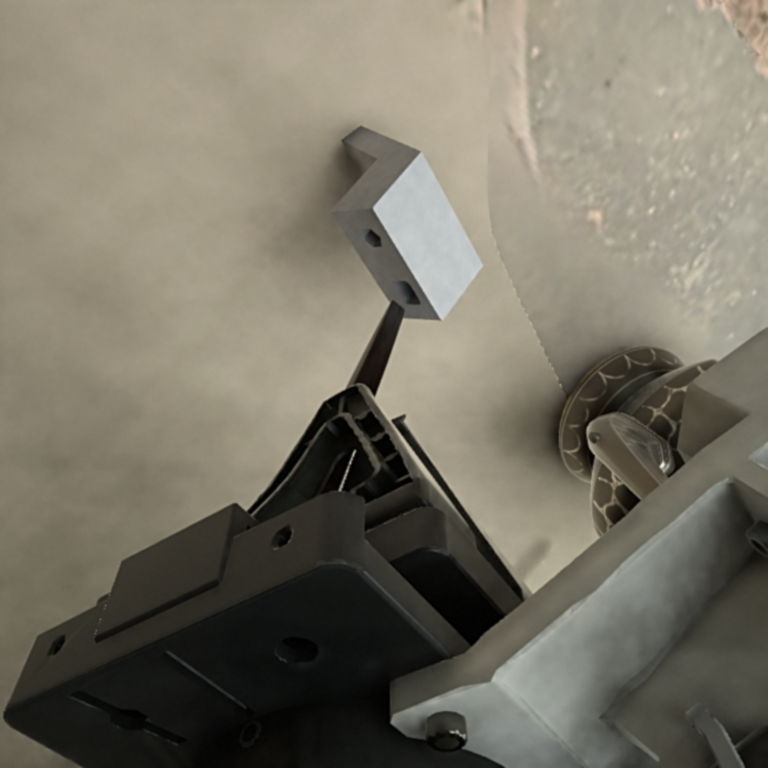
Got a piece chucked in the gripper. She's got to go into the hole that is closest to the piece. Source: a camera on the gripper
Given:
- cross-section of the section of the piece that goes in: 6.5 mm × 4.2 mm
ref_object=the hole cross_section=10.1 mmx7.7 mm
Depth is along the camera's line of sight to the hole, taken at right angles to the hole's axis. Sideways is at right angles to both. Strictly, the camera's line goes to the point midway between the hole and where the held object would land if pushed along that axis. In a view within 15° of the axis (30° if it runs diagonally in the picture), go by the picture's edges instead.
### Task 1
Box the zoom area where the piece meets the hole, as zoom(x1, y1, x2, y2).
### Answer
zoom(330, 260, 450, 380)
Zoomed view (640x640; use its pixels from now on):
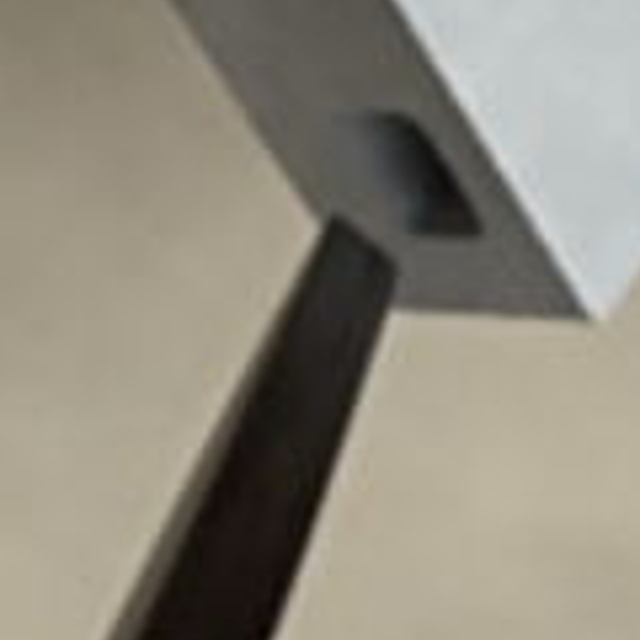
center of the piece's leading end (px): [365, 240]
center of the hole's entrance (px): [407, 175]
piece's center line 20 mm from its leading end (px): [258, 487]
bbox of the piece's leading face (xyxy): [324, 207, 406, 272]
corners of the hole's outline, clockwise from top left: [320, 109], [413, 110], [494, 240], [401, 236]
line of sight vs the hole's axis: 59°
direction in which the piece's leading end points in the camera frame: [0.31, -0.75, 0.59]
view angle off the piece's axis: 48°
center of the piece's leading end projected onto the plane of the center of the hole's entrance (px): [398, 198]
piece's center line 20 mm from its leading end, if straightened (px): [175, 483]
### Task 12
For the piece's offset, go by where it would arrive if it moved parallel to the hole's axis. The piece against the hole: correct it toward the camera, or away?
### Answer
toward the camera
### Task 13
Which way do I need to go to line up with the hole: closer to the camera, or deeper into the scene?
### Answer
Closer to the camera.
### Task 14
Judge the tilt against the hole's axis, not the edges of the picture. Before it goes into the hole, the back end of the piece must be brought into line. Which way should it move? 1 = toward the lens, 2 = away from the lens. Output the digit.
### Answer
2
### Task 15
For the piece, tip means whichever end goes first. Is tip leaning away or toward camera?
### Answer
away
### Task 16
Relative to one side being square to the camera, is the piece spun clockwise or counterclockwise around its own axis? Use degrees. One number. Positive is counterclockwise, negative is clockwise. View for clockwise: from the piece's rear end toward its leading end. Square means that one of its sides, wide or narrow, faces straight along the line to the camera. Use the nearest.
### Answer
-22
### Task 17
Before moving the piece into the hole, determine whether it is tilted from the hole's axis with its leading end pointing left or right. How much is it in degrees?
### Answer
11° left
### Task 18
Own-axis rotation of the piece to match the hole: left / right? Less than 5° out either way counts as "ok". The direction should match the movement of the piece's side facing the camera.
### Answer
right
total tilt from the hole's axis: 17°
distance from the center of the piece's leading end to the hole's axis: 2.8 mm
